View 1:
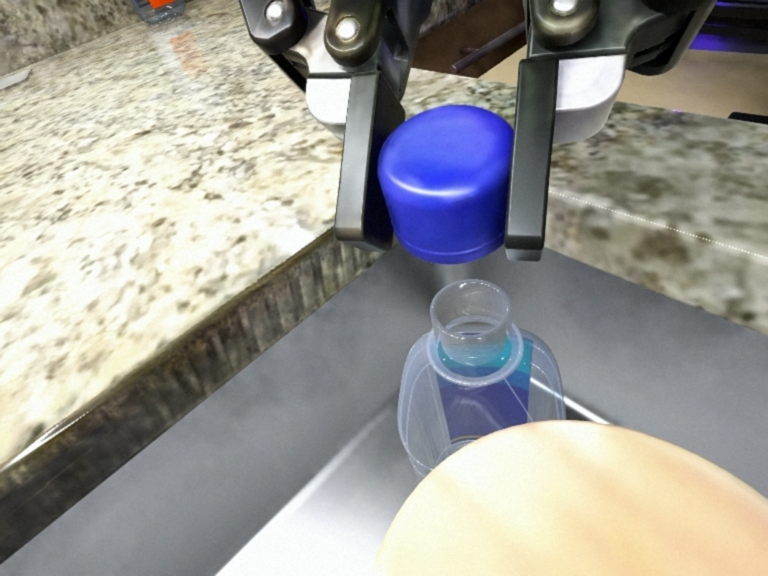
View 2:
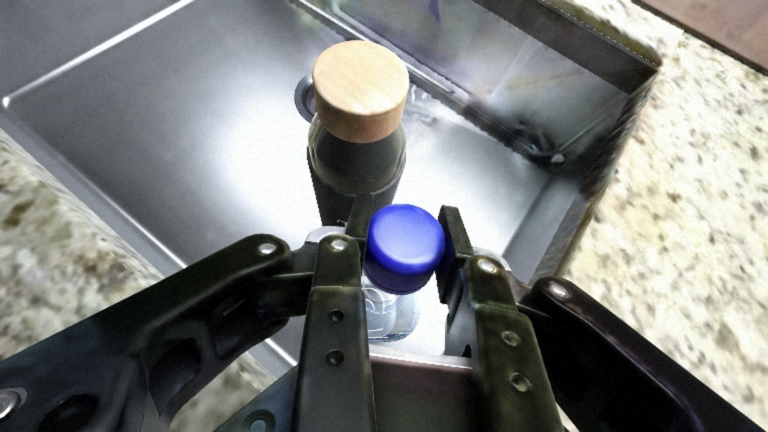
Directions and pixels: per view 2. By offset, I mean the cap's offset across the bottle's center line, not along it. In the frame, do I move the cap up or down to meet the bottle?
down
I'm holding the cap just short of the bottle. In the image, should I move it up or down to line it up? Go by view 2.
down
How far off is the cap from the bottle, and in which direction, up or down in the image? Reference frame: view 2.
2.4 mm up
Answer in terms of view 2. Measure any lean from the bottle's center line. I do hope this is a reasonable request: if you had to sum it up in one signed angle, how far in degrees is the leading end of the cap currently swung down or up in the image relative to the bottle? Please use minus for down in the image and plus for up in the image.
-12°
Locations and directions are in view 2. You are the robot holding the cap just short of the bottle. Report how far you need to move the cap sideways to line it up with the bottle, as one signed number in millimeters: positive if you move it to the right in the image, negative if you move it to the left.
-1.4 mm
